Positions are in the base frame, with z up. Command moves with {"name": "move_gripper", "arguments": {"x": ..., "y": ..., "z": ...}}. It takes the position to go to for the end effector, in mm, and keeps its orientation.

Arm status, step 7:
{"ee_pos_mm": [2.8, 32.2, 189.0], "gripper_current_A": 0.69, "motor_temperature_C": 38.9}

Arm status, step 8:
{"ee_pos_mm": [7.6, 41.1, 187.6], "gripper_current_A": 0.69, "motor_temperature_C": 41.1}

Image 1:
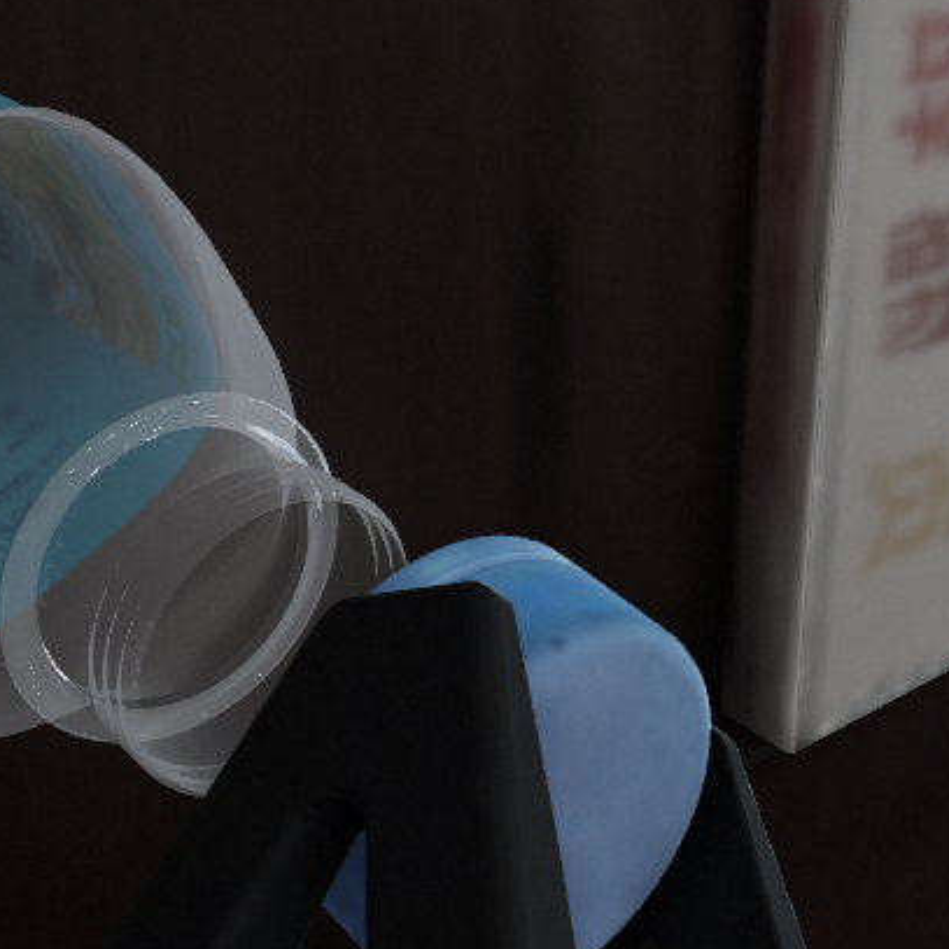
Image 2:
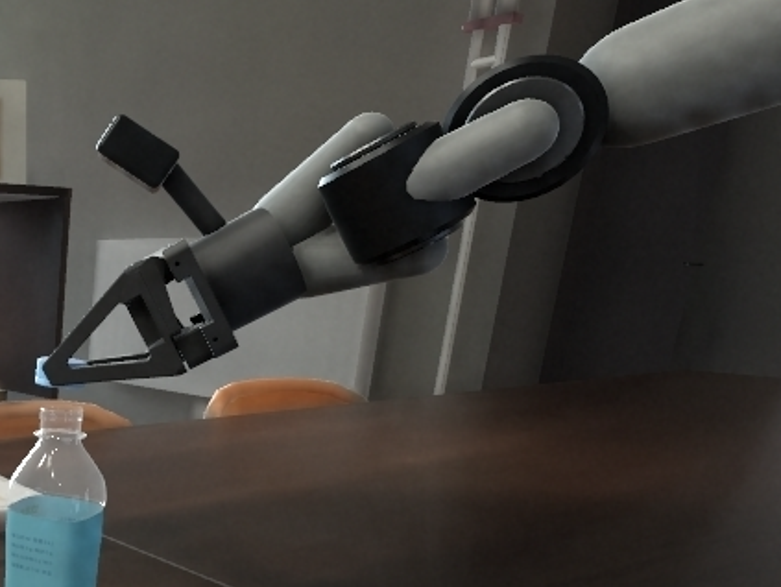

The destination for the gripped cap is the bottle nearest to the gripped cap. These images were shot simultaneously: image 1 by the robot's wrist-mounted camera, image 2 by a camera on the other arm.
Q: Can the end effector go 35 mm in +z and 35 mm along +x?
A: {"name": "move_gripper", "arguments": {"x": 42.6, "y": 41.1, "z": 222.6}}

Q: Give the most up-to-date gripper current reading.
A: 0.69 A

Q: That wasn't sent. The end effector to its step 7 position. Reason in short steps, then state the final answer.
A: Now at [7.6, 41.1, 187.6]
Move by [-4.8, -8.9, 1.4]
x: 7.6 - 4.8 = 2.8
y: 41.1 - 8.9 = 32.2
z: 187.6 + 1.4 = 189.0
Answer: {"name": "move_gripper", "arguments": {"x": 2.8, "y": 32.2, "z": 189.0}}
